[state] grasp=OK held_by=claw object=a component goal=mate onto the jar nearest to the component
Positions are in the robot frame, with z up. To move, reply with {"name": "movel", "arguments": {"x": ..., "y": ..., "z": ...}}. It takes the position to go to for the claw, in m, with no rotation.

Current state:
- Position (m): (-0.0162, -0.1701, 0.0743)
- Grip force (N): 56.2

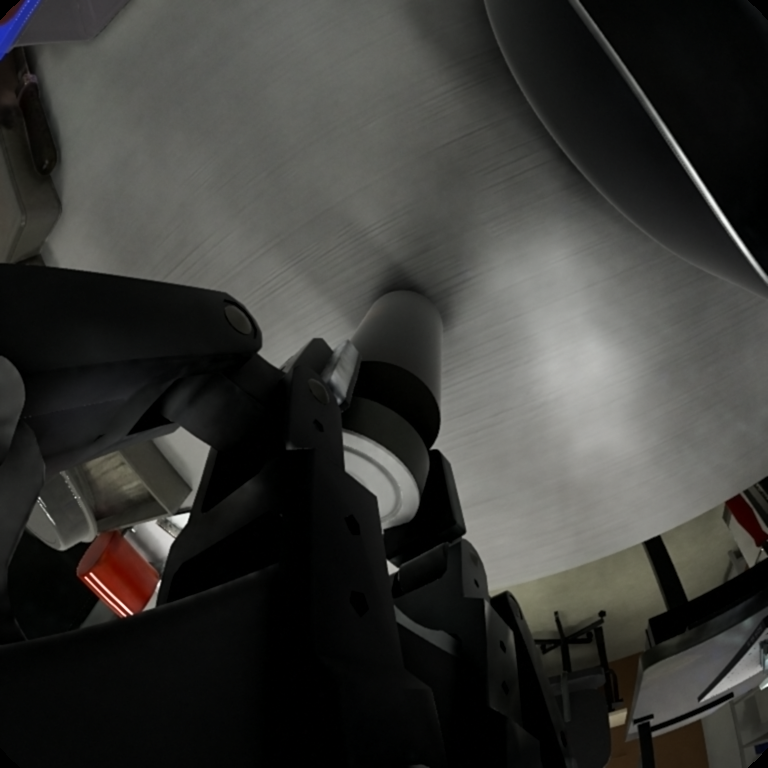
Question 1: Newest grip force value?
56.2 N

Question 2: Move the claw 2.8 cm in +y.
{"name": "movel", "arguments": {"x": -0.0162, "y": -0.1421, "z": 0.0743}}

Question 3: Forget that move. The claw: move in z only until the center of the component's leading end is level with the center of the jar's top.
{"name": "movel", "arguments": {"x": -0.0162, "y": -0.1701, "z": 0.0593}}
